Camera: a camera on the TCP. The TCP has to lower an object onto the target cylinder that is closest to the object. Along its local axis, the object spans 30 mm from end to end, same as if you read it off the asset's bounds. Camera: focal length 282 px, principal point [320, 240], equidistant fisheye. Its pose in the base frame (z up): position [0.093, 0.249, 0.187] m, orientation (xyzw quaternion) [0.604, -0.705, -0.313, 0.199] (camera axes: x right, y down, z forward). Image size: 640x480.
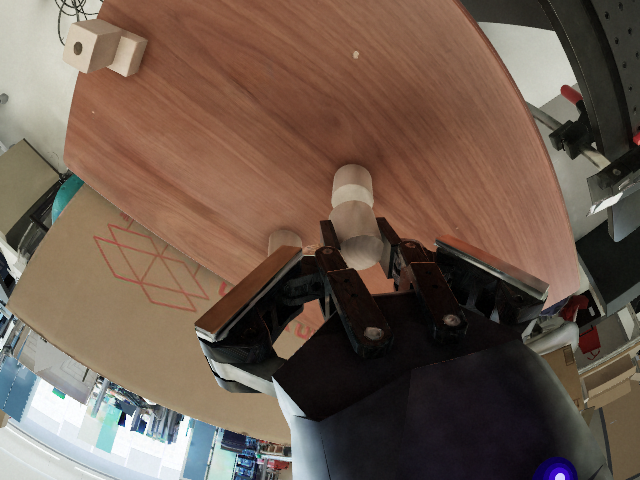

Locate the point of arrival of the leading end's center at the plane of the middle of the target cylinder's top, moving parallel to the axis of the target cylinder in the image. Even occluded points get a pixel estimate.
[351, 200]
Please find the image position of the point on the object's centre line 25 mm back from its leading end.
[358, 247]
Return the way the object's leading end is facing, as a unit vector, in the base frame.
[0.05, 0.18, -0.98]
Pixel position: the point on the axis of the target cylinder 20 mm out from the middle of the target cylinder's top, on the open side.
[352, 220]
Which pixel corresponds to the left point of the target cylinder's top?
[331, 202]
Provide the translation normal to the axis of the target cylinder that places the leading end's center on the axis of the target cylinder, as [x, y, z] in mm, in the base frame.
[-1.9, -0.3, 0.0]
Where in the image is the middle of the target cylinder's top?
[352, 202]
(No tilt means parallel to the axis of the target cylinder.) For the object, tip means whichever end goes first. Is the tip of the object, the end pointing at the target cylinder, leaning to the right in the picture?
No
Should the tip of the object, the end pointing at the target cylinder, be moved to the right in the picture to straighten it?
Yes
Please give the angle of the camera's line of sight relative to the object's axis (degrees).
41.4°
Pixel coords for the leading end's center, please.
[351, 218]
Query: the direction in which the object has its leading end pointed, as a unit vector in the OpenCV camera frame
[-0.09, -0.70, 0.71]
